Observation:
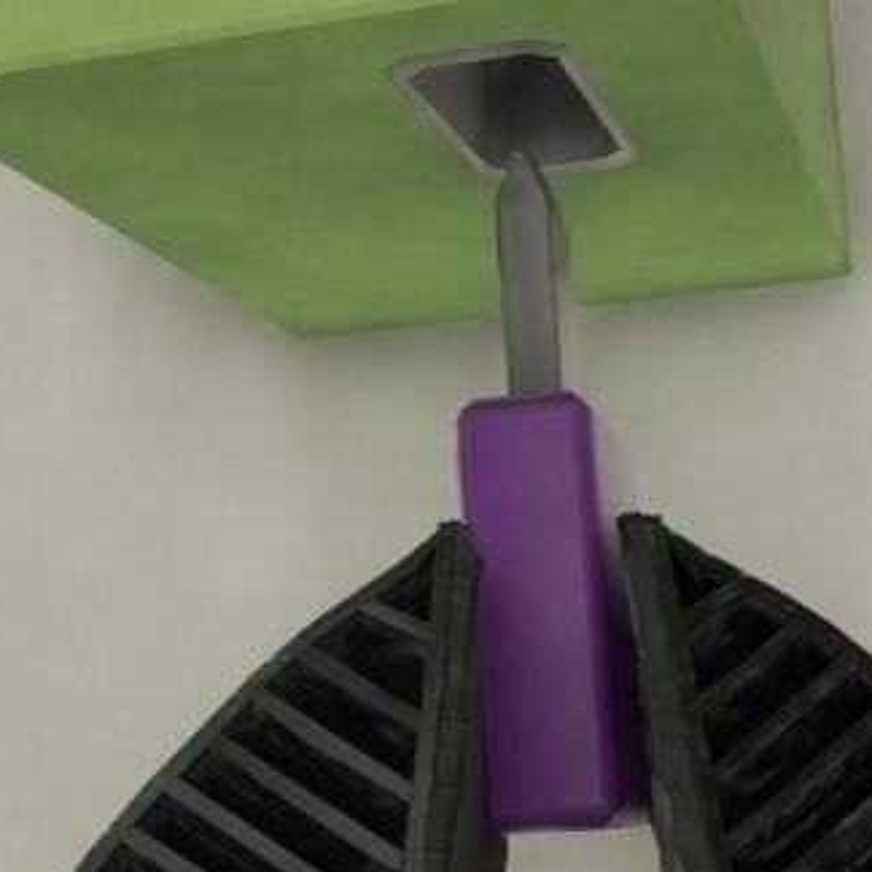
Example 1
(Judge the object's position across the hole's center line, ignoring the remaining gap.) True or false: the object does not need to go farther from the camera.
True
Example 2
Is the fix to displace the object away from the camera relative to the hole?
No
